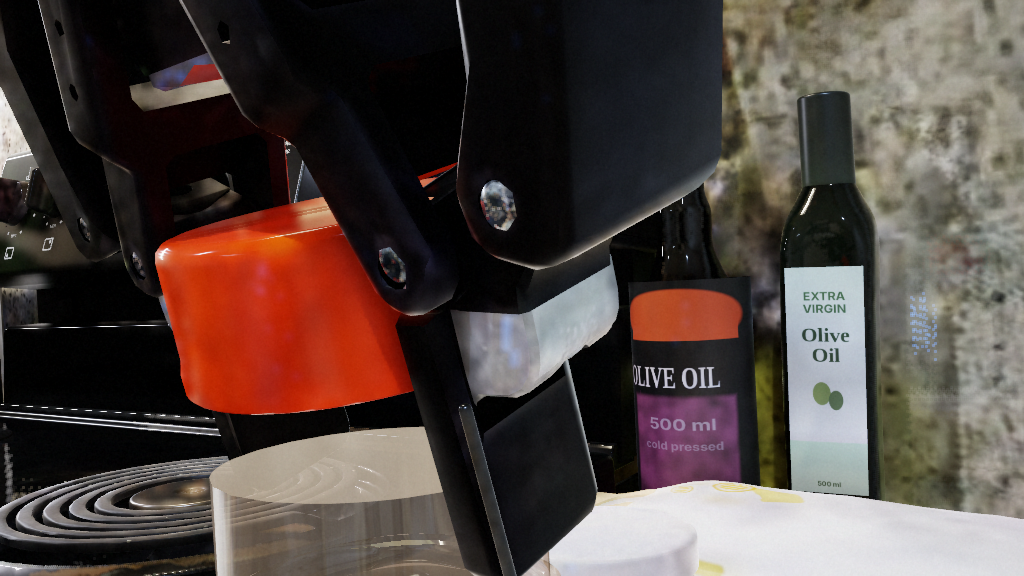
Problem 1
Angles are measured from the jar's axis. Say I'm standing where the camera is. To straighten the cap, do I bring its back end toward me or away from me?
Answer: Away
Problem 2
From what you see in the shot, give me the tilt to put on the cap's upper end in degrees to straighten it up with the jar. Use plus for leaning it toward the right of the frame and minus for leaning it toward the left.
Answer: 9°
